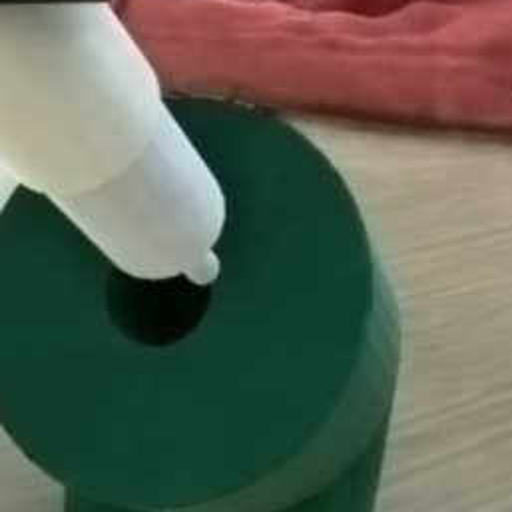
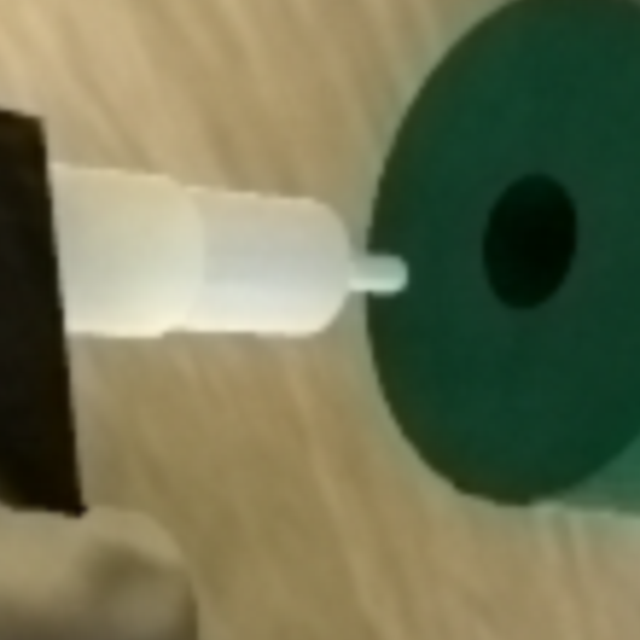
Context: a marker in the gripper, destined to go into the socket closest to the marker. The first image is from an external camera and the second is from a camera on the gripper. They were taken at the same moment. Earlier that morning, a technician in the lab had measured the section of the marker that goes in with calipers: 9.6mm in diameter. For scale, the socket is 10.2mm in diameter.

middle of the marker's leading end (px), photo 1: (207, 274)
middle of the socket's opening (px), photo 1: (157, 290)
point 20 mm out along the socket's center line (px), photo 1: (65, 222)
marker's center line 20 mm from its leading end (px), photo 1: (110, 155)
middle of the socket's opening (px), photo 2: (529, 241)
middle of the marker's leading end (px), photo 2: (402, 274)
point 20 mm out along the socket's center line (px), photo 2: (329, 198)
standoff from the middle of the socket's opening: 7.1 mm
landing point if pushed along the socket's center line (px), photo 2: (469, 287)
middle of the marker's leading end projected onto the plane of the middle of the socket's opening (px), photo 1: (231, 295)

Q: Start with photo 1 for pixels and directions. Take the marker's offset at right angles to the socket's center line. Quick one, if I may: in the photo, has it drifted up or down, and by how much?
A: Down, 1.5 mm

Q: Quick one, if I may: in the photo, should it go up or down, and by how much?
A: Up, 1.5 mm

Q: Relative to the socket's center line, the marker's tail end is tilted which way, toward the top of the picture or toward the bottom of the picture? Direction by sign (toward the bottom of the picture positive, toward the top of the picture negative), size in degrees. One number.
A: -7.9

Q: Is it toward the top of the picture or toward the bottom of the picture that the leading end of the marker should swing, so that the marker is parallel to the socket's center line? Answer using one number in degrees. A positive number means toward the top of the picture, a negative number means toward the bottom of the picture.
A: 7.9

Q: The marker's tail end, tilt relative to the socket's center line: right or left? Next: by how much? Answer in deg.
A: 0.9° left

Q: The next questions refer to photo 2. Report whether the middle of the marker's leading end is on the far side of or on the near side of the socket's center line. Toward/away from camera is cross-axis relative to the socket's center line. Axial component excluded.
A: far side

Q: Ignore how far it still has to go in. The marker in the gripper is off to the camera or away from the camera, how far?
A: Away from the camera, 5.6 mm.
